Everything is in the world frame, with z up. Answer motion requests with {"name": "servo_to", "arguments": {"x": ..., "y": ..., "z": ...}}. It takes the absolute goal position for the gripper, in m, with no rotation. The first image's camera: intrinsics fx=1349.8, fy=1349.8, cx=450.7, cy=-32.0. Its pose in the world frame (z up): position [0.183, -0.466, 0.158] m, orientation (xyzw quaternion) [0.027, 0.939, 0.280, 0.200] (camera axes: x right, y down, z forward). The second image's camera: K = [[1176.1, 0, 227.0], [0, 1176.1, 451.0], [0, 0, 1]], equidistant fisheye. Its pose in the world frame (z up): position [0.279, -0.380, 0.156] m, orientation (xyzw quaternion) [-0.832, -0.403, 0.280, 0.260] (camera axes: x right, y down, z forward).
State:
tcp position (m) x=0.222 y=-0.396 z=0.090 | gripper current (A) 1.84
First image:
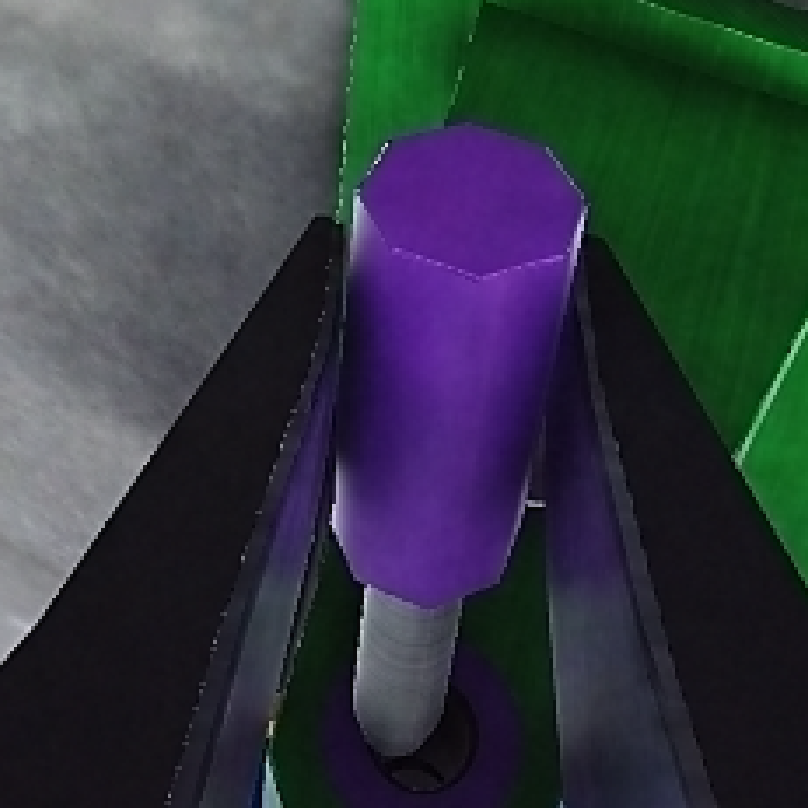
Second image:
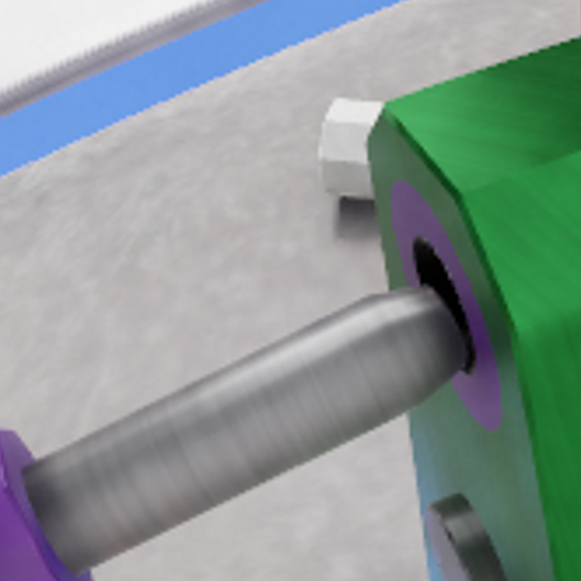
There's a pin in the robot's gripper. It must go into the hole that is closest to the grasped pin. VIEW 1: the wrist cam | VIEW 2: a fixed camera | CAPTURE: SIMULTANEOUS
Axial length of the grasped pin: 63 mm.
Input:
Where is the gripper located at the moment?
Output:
x=0.222 y=-0.396 z=0.090

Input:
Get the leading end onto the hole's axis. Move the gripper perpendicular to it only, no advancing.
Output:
{"name": "servo_to", "arguments": {"x": 0.220, "y": -0.395, "z": 0.089}}

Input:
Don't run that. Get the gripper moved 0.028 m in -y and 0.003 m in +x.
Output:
{"name": "servo_to", "arguments": {"x": 0.225, "y": -0.424, "z": 0.090}}
